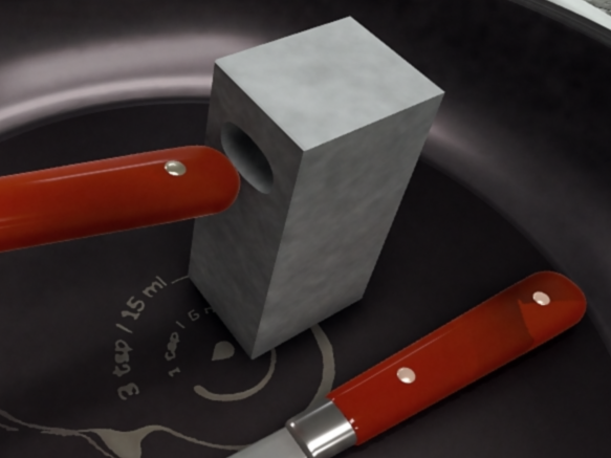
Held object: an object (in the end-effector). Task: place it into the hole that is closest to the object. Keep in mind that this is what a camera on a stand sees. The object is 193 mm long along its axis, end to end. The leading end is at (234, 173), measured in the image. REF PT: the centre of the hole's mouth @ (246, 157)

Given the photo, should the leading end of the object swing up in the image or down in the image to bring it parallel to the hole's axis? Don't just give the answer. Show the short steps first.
Leading end at (234, 173)
30 mm back along its center line: (109, 197)
If it were straight, that would be at (116, 222)
The difference has a component of 25.3 px up in the image
At about 4.85 px/mm, that's 25.3 / 4.85 = 5.2 mm
Its tail end leans asin(5.2 / 30) = 10° that way, so its leading end points down in the image
So: up

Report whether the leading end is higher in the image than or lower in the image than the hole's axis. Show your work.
Leading end at (234, 173), hole at (246, 157)
Gap along the axis ≈ 2.6 mm
Pushed straight in, it lands at (243, 169)
Its miss has a component of 10.4 px down in the image
Scale that way ≈ 4.44 px/mm
Offset = 10.4 / 4.44 = 2.3 mm
So: lower

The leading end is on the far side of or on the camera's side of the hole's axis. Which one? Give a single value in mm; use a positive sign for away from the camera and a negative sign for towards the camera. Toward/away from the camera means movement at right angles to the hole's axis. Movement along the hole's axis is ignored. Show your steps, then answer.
Leading end at (234, 173), hole at (246, 157)
Gap along the axis ≈ 2.6 mm
Pushed straight in, it lands at (243, 169)
Its miss has a component of 6.6 px away from the camera
Scale that way ≈ 2.16 px/mm
Offset = 6.6 / 2.16 = 3.1 mm
So: 3.1

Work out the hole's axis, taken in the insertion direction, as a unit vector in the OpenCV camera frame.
[0.82, -0.33, 0.47]

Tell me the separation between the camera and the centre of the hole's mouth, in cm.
17.0 cm

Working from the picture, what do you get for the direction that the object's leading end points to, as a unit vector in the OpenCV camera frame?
[0.86, -0.16, 0.49]

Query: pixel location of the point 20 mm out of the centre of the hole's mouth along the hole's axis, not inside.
(169, 188)

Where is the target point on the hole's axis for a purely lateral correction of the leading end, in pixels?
(236, 161)

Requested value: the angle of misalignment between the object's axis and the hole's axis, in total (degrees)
10 degrees

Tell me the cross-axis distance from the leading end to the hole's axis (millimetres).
3.9 mm
